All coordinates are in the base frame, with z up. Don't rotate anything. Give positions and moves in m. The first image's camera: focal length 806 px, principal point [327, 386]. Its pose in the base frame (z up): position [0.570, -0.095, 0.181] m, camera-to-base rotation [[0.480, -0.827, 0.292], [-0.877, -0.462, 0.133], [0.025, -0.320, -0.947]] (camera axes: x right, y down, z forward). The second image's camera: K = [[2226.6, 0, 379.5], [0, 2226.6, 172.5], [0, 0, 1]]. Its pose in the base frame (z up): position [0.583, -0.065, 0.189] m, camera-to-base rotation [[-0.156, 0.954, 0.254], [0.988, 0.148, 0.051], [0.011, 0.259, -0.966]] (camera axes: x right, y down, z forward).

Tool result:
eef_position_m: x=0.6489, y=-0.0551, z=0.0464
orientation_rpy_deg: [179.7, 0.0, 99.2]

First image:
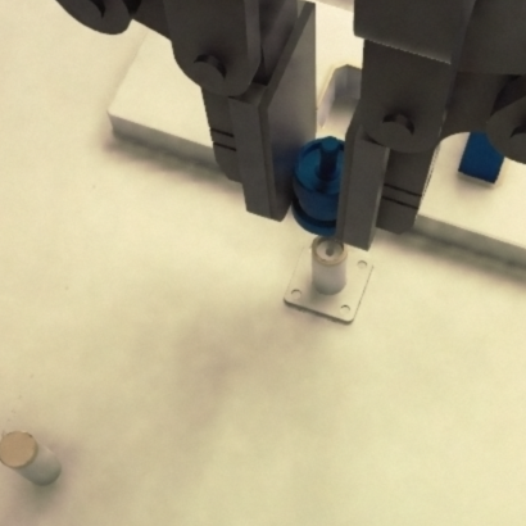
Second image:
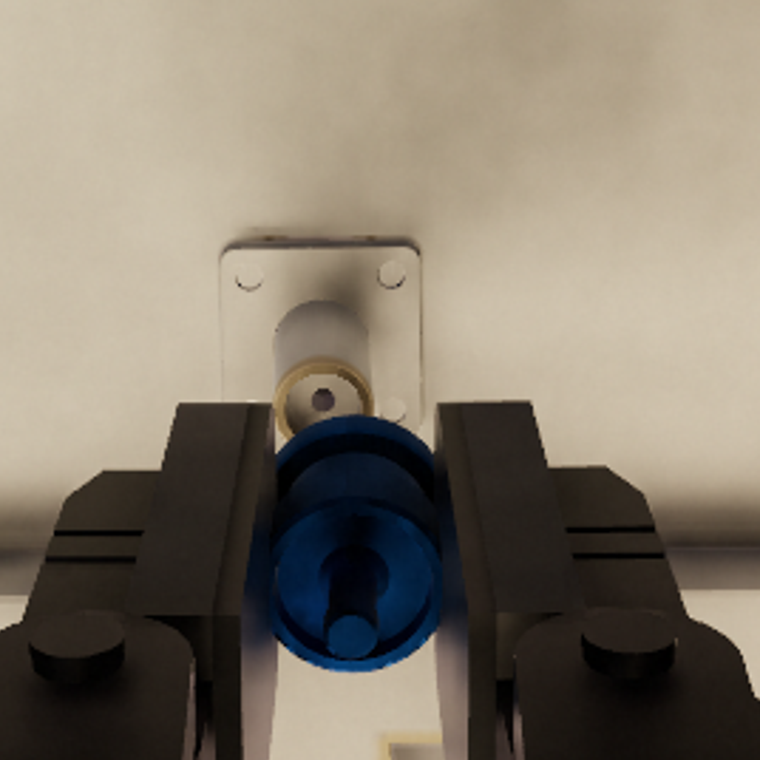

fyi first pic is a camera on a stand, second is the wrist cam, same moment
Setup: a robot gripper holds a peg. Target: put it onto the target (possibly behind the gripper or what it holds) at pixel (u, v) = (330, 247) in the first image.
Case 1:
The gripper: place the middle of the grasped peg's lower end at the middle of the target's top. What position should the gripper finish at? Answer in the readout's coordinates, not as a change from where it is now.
x=0.6461, y=-0.0583, z=0.0369
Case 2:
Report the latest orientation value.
[179.7, 0.0, 99.2]
